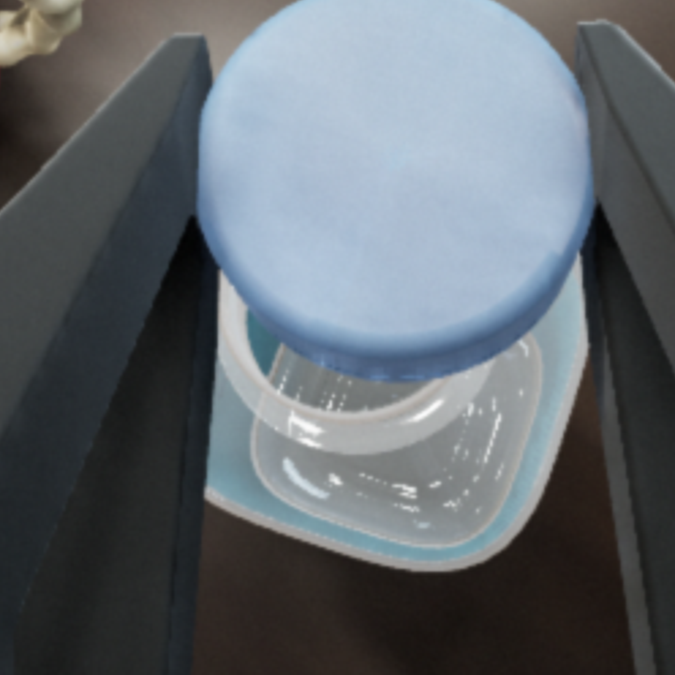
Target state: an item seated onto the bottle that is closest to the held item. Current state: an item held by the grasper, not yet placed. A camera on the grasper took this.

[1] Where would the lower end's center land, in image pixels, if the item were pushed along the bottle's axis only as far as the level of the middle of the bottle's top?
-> [408, 264]
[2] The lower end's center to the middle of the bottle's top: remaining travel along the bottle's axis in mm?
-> Can't tell exactly when looking along the axis: probably 20 to 35 mm. A look from the side would settle it.
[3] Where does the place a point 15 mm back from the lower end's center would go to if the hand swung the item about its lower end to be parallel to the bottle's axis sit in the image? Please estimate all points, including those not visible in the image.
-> [391, 160]
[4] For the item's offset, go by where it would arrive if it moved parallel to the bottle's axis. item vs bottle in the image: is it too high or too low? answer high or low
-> high
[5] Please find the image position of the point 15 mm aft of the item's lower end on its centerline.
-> [394, 159]
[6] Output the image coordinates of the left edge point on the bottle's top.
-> [213, 287]
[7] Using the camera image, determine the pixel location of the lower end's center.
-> [398, 205]
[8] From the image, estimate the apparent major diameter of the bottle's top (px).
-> 266 px
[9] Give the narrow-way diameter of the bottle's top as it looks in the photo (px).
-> 251 px
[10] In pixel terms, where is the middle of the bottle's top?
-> [346, 290]
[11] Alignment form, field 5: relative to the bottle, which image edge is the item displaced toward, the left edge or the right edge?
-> Right edge
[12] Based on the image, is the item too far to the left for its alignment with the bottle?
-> No
